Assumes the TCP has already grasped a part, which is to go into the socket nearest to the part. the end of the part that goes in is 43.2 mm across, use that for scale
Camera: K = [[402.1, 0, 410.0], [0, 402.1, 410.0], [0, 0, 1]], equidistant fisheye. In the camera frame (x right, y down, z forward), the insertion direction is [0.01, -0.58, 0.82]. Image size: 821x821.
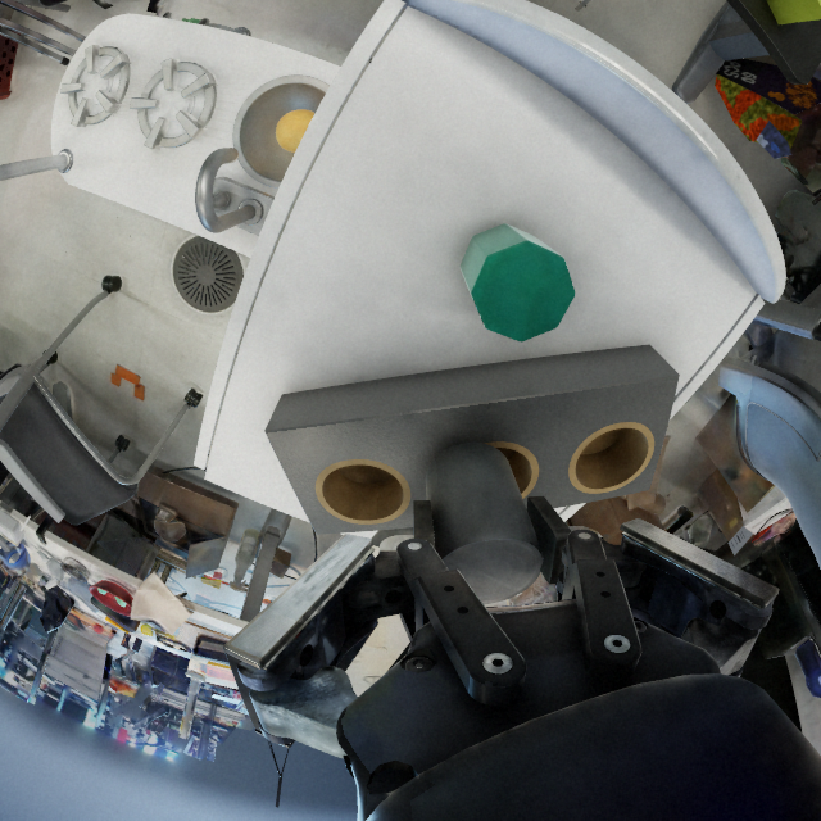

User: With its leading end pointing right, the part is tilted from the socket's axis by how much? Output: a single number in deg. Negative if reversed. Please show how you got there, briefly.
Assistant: Leading end at (468, 477)
50 mm back along its center line: (483, 552)
If it were straight, that would be at (479, 561)
The difference has a component of 5.9 px right
At about 2.46 px/mm, that's 5.9 / 2.46 = 2.4 mm
Its back end leans asin(2.4 / 50) = 3° that way, so its leading end points left
Final answer: -3

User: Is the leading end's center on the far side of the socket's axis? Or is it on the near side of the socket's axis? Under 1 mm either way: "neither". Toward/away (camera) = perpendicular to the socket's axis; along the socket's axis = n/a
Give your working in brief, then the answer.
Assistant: Leading end at (468, 477), socket at (490, 479)
Gap along the axis ≈ 4.6 mm
Pushed straight in, it lands at (467, 470)
Its miss has a component of 13.1 px to the near side
Scale that way ≈ 1.37 px/mm
Offset = 13.1 / 1.37 = 9.6 mm
Final answer: Near side

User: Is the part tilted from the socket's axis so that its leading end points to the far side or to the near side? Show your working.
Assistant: If it were straight, the part would be seen about 45° from end-on
It's seen about 39° from end-on
Its back end leans 45 - 39 = 6° to the near side, so its leading end points to the far side
Final answer: Far side
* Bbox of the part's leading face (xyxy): [425, 441, 510, 508]
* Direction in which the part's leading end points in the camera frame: [-0.01, -0.48, 0.88]
